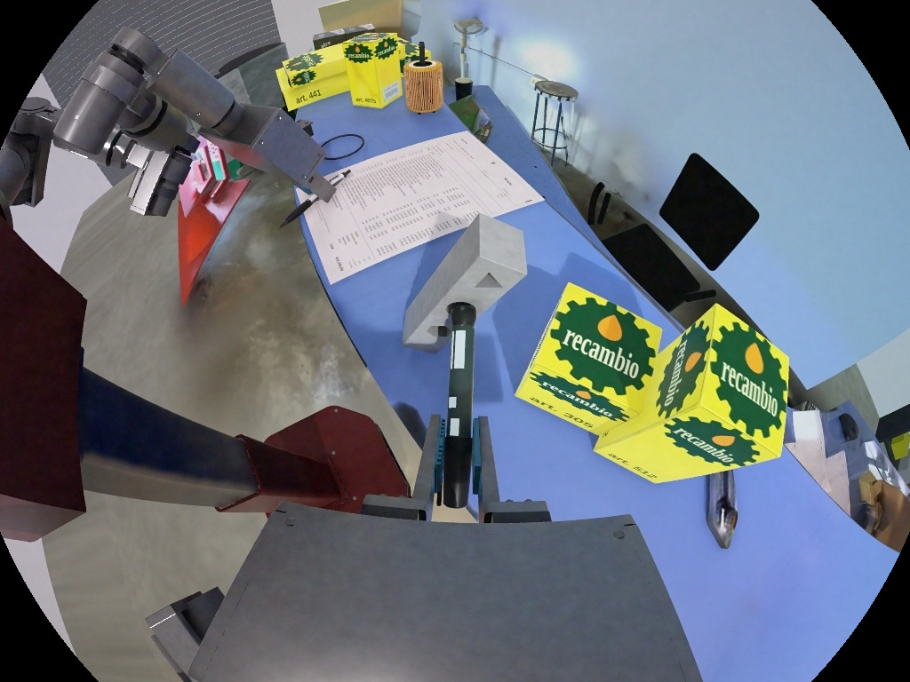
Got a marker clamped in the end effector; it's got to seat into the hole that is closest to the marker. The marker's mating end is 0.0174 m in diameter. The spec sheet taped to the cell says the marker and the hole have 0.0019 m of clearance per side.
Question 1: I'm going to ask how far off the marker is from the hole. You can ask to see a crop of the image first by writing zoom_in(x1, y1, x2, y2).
zoom_in(380, 260, 510, 390)
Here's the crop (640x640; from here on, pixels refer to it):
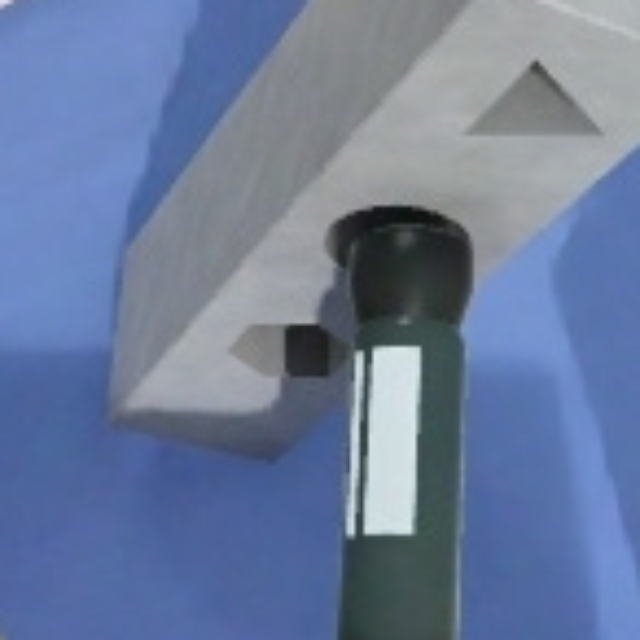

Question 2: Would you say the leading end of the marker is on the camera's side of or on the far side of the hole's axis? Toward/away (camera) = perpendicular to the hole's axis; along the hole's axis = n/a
camera's side

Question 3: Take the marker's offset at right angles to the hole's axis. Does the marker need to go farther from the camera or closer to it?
Farther from the camera, by 4.0 mm.

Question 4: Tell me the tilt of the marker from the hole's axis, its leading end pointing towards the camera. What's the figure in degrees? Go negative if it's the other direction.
10

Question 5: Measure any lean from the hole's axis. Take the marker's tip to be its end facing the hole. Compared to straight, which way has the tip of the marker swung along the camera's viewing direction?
Toward the camera

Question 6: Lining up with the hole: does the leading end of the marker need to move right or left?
left

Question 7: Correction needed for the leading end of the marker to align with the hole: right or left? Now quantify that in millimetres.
left, 2.1 mm
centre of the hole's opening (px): (397, 245)
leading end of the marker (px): (412, 240)
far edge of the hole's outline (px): (396, 282)
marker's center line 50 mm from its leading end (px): (398, 593)
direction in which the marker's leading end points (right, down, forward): [0.04, -0.96, 0.28]
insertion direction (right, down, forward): [0.04, -0.90, 0.44]
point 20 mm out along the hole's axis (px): (393, 369)
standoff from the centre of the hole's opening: 1.5 mm
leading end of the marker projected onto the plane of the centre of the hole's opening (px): (413, 231)
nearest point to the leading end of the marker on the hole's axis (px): (397, 254)
